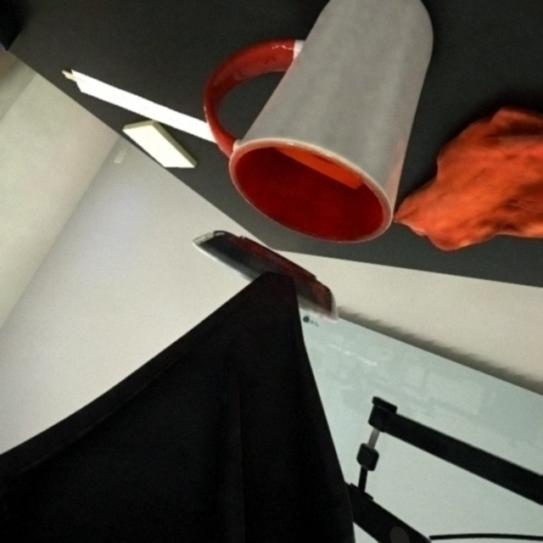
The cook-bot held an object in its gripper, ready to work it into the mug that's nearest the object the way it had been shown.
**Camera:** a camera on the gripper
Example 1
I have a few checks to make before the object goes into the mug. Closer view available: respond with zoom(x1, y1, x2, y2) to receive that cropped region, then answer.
zoom(170, 60, 450, 340)
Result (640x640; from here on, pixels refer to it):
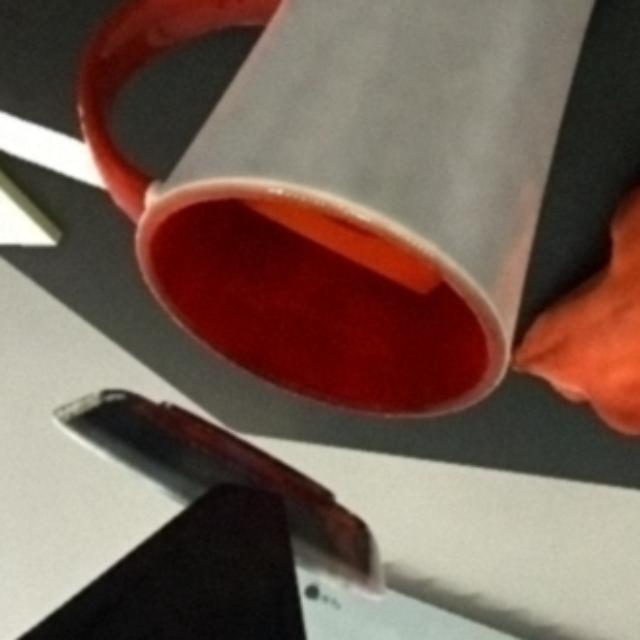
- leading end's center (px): (249, 448)
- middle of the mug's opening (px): (307, 329)
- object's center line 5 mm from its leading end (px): (239, 466)
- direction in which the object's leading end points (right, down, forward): [0.48, -0.87, -0.02]
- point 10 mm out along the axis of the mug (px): (292, 365)
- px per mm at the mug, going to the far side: 1.9
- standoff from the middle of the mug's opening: 31.6 mm
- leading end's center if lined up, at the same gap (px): (257, 447)
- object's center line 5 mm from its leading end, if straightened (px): (241, 467)
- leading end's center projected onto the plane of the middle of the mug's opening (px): (298, 334)
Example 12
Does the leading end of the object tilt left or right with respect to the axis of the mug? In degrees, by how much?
right, 6°
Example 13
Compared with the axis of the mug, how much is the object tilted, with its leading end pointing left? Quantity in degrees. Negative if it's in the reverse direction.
-6
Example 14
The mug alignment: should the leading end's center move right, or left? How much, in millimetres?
right, 1.6 mm
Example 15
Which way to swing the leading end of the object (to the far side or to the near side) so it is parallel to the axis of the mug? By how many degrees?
far side, 12°
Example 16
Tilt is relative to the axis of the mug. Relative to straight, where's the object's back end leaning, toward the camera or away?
It's leaning away from the camera.
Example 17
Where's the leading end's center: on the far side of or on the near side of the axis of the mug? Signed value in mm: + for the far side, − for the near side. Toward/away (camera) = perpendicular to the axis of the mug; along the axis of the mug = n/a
4.1
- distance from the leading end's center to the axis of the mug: 4.4 mm
